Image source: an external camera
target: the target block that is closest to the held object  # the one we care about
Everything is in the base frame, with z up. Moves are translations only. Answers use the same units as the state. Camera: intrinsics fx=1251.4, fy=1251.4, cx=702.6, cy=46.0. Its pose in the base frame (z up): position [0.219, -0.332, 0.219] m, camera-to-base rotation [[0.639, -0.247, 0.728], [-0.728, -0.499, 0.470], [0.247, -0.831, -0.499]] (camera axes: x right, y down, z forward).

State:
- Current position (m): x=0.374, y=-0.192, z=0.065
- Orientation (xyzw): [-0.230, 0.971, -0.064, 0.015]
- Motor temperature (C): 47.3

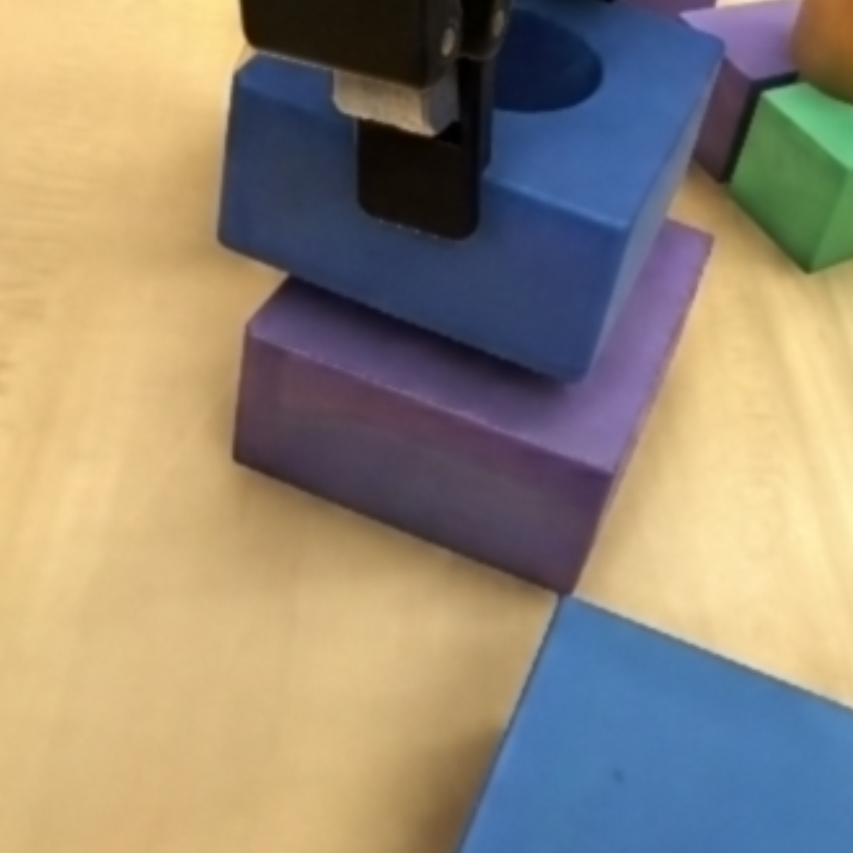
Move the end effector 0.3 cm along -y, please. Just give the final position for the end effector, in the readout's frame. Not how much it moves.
x=0.374, y=-0.195, z=0.065
